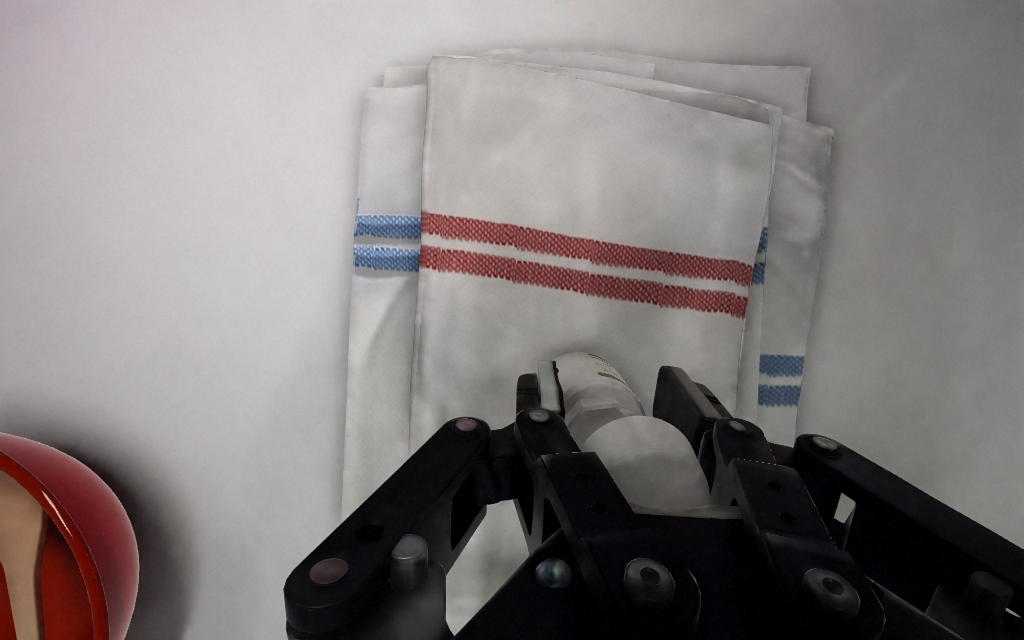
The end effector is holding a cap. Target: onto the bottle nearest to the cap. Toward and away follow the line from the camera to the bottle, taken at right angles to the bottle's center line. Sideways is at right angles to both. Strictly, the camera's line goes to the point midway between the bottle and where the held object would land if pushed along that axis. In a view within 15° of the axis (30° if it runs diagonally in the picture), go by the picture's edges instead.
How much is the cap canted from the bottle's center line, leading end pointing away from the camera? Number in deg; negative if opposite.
-6

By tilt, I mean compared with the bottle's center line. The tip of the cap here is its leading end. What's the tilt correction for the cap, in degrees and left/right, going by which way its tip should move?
4° left

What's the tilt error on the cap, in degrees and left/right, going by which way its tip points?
4° right

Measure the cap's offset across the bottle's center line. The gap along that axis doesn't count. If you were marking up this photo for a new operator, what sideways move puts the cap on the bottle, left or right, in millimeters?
Left, 3 mm

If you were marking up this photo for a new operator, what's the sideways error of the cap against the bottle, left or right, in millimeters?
Right, 3 mm

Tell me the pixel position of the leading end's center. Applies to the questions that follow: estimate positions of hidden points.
(633, 477)

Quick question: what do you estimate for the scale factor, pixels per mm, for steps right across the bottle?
3.1

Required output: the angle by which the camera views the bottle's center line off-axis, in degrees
21 degrees

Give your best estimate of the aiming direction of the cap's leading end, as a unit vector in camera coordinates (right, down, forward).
[0.01, -0.19, 0.98]

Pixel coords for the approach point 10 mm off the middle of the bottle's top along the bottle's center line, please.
(609, 455)

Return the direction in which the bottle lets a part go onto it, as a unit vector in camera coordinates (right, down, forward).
[0.01, -0.06, 1.00]

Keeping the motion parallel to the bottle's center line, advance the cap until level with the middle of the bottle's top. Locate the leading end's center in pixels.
(611, 440)

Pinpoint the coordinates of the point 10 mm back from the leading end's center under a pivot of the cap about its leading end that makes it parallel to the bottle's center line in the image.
(644, 493)
